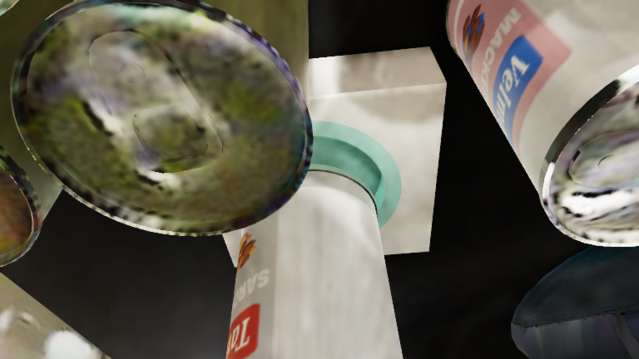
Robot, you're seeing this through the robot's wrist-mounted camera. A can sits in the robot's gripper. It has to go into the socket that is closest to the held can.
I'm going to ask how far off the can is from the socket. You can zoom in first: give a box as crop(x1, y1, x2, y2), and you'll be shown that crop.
crop(100, 39, 420, 359)
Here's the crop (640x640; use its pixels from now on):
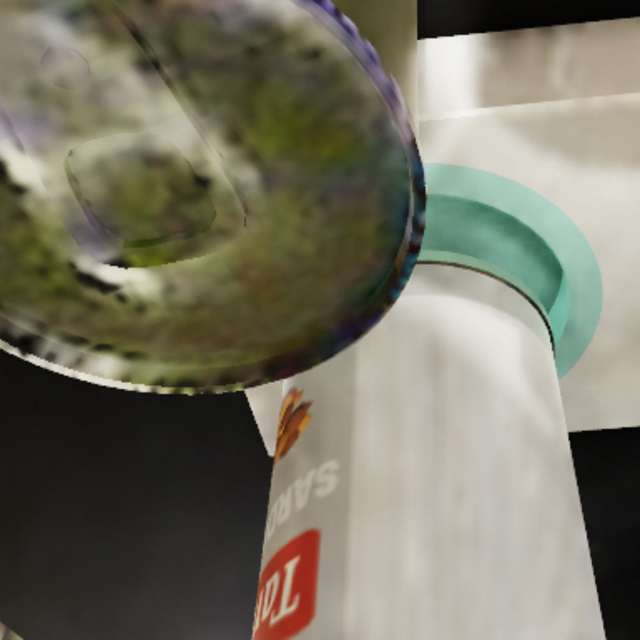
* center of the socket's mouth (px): (421, 313)
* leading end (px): (419, 352)
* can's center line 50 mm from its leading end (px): (426, 584)
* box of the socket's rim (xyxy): [271, 193, 569, 409]
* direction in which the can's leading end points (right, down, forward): [-0.04, -0.67, 0.74]
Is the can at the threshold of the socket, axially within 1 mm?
no
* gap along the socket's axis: 5.4 mm
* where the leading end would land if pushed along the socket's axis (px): (419, 332)
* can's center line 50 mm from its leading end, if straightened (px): (422, 584)
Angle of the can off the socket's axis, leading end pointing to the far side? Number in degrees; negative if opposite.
0
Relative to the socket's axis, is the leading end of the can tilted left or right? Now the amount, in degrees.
left, 1°
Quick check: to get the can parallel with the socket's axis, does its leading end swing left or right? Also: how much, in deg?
right, 1°
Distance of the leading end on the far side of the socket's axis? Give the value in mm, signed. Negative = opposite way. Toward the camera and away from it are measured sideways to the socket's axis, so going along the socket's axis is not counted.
5.5
